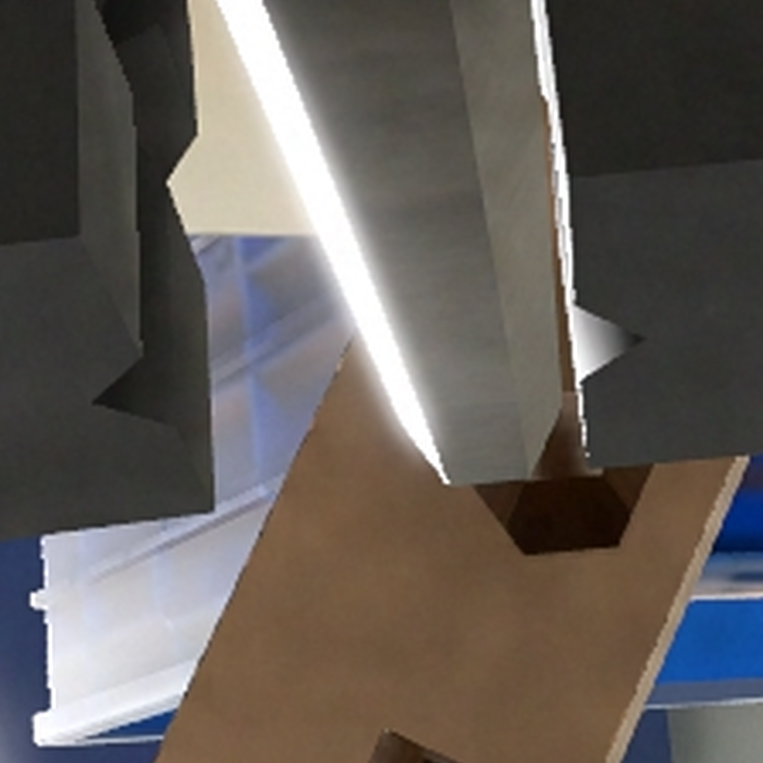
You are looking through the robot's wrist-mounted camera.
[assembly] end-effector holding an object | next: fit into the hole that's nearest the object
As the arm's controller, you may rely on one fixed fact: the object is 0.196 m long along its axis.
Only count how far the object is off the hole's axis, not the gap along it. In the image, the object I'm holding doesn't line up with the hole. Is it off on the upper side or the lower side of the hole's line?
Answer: upper
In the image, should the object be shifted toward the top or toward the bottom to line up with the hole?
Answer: Toward the bottom
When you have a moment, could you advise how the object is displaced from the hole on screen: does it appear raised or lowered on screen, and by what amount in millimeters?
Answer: Raised, 1.6 mm
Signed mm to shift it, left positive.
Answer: -4.6 mm
